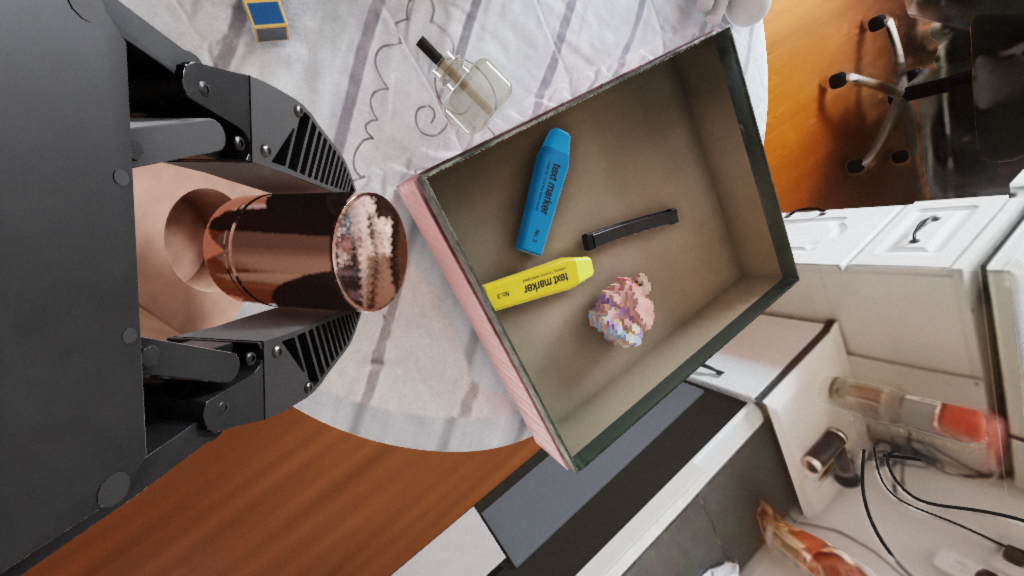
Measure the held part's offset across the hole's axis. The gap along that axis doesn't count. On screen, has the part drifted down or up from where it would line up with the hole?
Down
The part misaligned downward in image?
Yes
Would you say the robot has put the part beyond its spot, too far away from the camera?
No
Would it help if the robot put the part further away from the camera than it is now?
Yes
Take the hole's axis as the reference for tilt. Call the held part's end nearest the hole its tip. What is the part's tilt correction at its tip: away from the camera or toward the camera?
The tip needs 11° toward the camera.
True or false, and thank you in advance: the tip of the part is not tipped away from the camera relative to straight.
False
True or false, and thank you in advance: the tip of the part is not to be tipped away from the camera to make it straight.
True
